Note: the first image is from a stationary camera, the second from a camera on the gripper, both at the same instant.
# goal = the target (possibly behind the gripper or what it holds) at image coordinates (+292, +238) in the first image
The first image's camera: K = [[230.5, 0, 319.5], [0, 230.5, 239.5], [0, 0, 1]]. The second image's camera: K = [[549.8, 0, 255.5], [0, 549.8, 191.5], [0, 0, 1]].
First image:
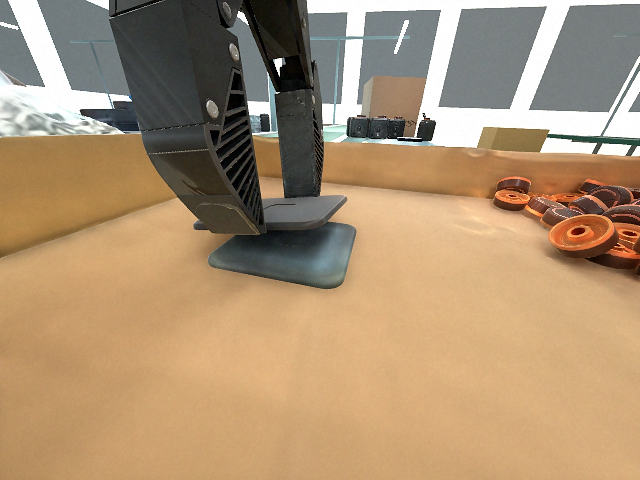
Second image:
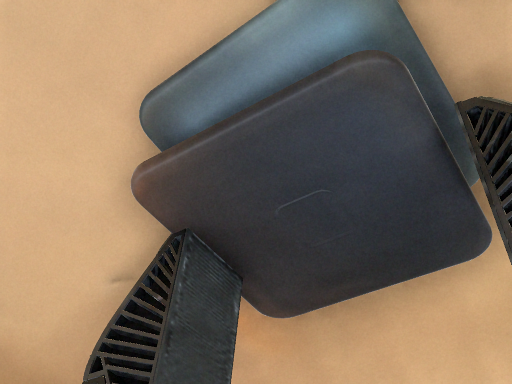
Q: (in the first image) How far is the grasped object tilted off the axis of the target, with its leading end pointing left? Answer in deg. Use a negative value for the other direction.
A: -6

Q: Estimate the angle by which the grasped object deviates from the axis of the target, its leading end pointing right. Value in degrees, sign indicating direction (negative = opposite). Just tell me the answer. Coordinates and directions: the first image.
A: 6

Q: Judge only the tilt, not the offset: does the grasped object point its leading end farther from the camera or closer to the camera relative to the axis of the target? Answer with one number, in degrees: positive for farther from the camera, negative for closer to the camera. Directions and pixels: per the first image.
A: -9

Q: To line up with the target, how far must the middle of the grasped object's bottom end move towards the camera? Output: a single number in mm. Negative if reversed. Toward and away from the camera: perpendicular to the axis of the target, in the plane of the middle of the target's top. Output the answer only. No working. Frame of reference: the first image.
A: 9.6

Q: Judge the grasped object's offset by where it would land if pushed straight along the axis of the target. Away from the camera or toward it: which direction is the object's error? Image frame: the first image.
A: Away from the camera.

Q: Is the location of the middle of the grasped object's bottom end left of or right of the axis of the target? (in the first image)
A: Left

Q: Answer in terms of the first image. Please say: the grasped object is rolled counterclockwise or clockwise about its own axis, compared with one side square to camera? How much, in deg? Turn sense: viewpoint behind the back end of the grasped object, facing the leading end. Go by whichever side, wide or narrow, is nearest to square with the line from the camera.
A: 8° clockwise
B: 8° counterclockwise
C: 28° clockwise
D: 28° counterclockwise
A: C

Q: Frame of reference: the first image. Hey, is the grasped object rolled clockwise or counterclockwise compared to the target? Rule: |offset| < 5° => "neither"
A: neither
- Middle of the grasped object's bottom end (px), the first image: (279, 211)
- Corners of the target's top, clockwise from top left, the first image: (198, 260), (263, 211), (358, 223), (341, 286)
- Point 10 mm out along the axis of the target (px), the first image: (291, 224)
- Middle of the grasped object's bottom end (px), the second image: (315, 211)
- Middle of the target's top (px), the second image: (313, 146)
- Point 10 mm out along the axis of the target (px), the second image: (314, 164)
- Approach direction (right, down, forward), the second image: [0.05, -0.54, 0.84]
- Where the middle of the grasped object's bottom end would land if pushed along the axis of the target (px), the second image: (313, 182)
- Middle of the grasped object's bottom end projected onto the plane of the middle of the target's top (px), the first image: (280, 232)

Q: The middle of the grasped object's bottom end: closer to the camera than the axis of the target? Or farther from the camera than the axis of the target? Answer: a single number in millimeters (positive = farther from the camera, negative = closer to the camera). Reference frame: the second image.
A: 11.9
